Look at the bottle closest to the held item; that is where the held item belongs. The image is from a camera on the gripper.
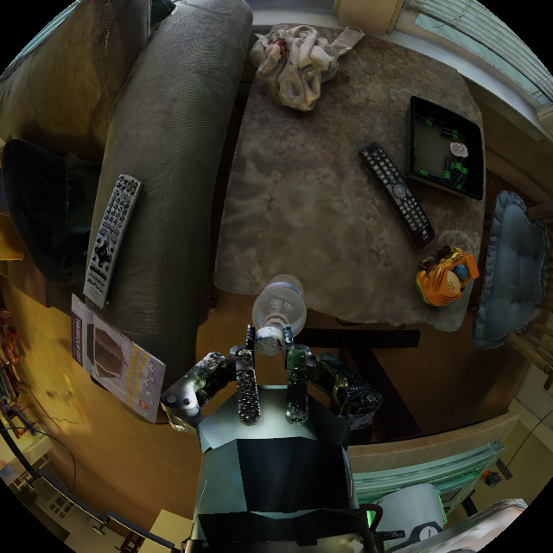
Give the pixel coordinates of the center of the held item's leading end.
(269, 338)
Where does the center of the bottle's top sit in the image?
(274, 330)
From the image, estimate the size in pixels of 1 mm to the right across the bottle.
1.0
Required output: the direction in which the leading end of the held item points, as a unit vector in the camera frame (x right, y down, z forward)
[-0.04, -0.47, 0.88]
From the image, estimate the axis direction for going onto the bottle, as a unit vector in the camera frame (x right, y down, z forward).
[0.09, -0.15, 0.99]
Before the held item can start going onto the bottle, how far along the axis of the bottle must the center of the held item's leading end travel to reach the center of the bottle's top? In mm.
Can't tell exactly at this size: about 16 to 40 mm. A closer look would help.
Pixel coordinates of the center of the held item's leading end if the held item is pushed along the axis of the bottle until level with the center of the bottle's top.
(272, 328)
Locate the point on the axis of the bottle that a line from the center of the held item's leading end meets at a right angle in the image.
(272, 340)
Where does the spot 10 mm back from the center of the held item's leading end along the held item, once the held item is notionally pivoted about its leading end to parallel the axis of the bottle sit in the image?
(267, 342)
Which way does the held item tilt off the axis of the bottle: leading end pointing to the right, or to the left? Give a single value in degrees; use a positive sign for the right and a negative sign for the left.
-12
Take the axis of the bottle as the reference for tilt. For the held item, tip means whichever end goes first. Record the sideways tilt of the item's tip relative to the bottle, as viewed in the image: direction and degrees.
Left, 12°
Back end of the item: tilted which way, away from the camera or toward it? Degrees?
Away from the camera, 17°
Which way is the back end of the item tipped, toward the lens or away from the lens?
Away from the lens
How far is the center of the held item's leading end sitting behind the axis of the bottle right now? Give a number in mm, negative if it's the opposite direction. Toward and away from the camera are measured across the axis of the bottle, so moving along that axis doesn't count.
-1.2
